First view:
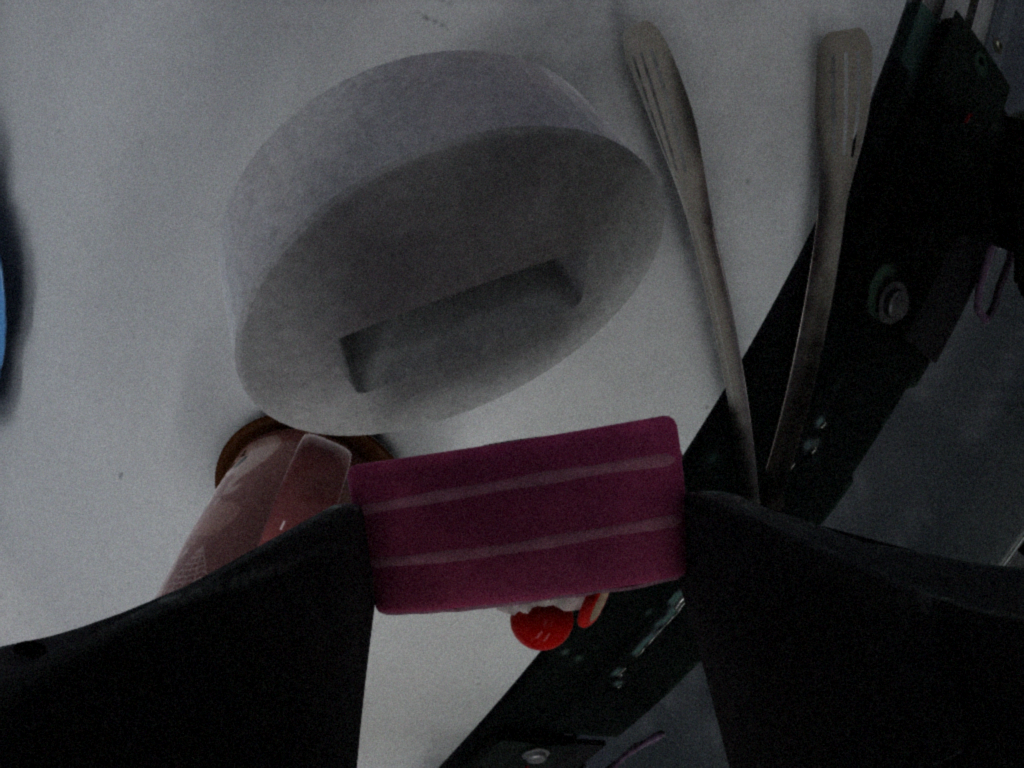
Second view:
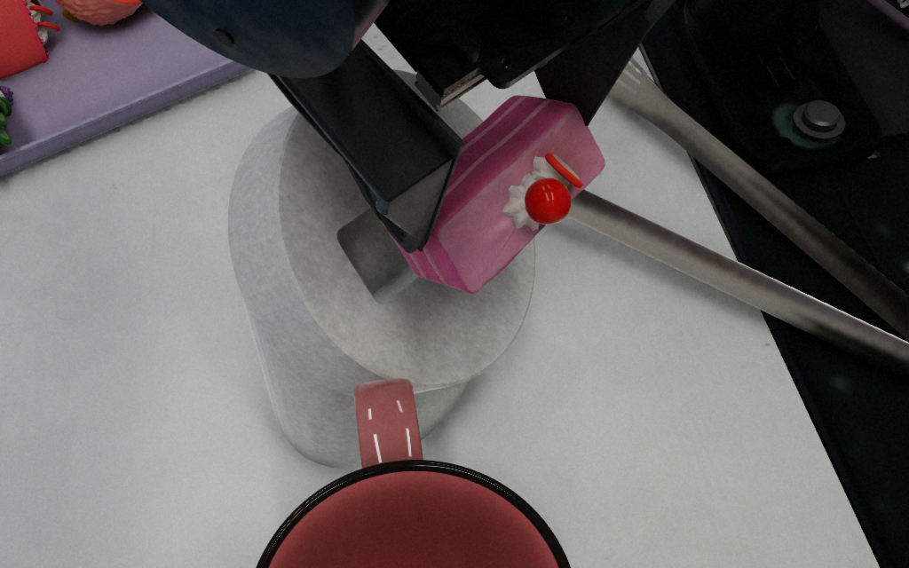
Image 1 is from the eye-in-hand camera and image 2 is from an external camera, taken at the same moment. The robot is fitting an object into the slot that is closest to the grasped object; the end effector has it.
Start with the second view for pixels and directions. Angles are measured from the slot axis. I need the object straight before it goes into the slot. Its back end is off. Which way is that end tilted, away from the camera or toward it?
Toward the camera.

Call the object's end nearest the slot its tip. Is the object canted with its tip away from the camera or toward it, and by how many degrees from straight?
Tip away from the camera, 13°

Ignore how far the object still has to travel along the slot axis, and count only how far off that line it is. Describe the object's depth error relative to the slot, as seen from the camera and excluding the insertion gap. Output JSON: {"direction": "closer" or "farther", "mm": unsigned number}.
{"direction": "closer", "mm": 5}

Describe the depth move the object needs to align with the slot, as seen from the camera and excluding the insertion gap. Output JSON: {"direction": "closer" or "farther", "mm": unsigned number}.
{"direction": "farther", "mm": 5}

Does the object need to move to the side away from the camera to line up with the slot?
Yes

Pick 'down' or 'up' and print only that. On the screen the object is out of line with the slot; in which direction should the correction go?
down

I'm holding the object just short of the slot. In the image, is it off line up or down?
up

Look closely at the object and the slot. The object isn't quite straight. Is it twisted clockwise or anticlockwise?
anticlockwise

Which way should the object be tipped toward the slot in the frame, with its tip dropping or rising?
dropping

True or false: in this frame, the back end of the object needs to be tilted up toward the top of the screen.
True

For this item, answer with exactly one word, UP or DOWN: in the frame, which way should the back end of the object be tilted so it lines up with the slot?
UP
